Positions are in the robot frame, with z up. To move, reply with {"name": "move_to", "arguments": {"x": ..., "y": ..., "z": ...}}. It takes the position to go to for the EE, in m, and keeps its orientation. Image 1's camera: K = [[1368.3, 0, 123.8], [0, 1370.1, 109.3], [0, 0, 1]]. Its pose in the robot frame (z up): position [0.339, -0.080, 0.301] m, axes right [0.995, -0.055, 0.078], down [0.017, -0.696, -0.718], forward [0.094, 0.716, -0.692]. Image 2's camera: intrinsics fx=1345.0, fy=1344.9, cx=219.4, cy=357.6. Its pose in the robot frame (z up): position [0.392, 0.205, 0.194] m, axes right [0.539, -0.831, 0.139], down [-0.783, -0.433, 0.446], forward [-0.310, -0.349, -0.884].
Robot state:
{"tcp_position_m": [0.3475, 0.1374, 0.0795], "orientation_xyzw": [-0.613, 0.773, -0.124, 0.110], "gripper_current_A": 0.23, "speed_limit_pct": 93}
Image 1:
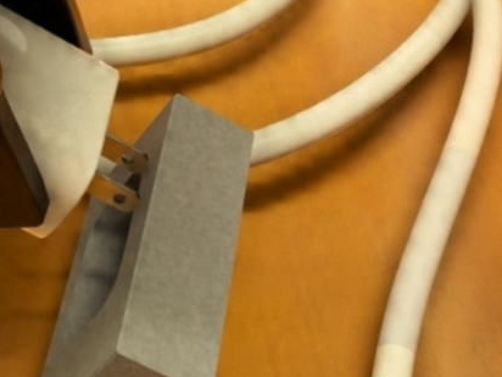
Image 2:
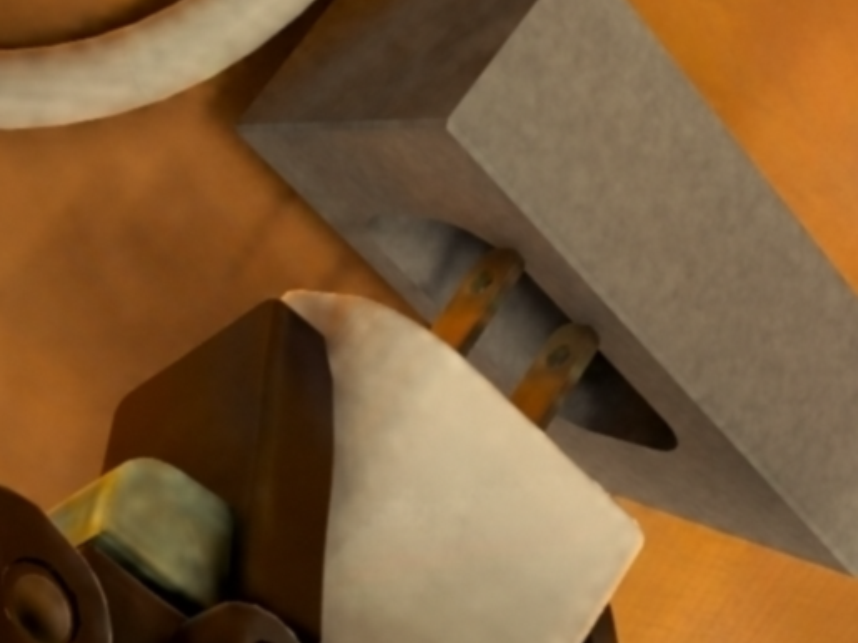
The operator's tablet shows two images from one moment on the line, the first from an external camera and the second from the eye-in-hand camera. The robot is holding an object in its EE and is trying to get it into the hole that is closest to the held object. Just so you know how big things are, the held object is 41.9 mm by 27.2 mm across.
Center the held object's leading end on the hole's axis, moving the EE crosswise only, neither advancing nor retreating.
{"name": "move_to", "arguments": {"x": 0.3390, "y": 0.1282, "z": 0.0656}}
